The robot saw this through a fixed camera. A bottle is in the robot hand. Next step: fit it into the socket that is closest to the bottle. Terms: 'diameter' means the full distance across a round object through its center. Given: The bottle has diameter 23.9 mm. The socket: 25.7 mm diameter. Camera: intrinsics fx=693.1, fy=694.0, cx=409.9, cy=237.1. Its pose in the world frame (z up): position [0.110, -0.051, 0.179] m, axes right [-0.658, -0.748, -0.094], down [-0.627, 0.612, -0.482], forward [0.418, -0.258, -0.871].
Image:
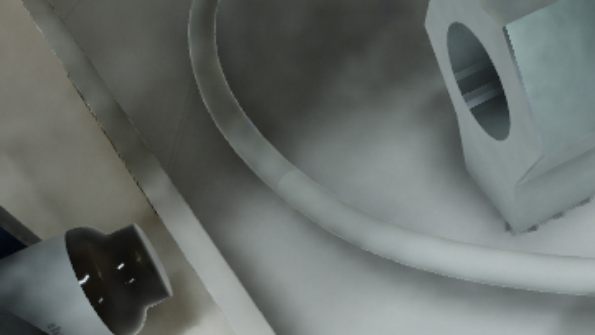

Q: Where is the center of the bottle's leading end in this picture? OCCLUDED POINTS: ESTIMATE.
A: (152, 259)

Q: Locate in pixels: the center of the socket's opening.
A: (477, 83)

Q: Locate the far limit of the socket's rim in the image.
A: (460, 92)

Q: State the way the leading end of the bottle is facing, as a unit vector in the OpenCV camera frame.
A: [0.88, -0.43, 0.17]

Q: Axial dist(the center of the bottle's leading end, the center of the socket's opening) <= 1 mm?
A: No

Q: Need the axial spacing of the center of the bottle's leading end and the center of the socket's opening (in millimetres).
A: 73 mm

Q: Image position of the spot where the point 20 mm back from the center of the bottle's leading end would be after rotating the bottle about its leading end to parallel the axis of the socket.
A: (54, 306)

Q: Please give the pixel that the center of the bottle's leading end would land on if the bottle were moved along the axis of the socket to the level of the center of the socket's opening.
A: (479, 105)

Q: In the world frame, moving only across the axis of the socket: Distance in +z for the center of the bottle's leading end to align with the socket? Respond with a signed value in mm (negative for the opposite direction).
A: 6

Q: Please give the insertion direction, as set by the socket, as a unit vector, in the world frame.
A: [-0.24, -0.97, 0.00]

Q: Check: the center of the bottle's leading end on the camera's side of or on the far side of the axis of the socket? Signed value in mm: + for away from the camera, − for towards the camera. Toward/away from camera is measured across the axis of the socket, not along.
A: 4

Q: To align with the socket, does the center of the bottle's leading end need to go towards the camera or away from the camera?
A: Towards

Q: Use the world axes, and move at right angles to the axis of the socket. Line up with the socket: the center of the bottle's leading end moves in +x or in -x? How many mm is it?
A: +x, 1 mm

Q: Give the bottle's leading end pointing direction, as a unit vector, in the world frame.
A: [-0.24, -0.97, -0.03]

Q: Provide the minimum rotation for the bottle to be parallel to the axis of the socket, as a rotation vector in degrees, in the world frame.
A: [-1, 0, 0]

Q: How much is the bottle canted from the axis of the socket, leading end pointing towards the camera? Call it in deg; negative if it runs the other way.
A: -1.5
